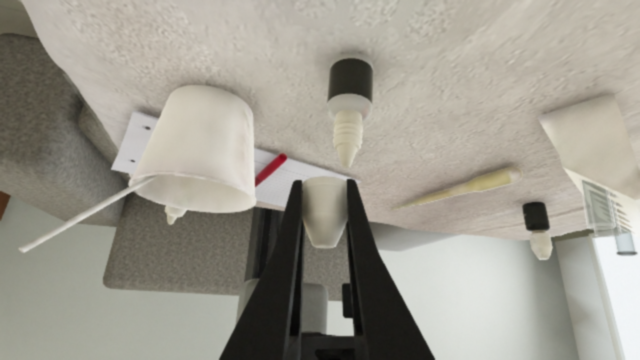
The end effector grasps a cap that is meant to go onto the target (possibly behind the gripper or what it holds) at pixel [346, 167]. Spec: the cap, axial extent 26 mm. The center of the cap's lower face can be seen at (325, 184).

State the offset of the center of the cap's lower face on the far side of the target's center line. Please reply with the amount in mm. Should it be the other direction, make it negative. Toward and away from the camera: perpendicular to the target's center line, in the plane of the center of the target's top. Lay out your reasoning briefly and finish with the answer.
Leading end at (325, 184), target at (346, 167)
Gap along the axis ≈ 11.9 mm
Pushed straight on, it lands at (326, 158)
Its miss has a component of 7.9 px nearer to the camera
Scale that way ≈ 0.93 px/mm
Offset = 7.9 / 0.93 = 8.5 mm
Answer: -8.5
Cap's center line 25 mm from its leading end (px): (324, 245)
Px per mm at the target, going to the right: 2.2
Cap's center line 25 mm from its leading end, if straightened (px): (323, 244)
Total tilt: 1°
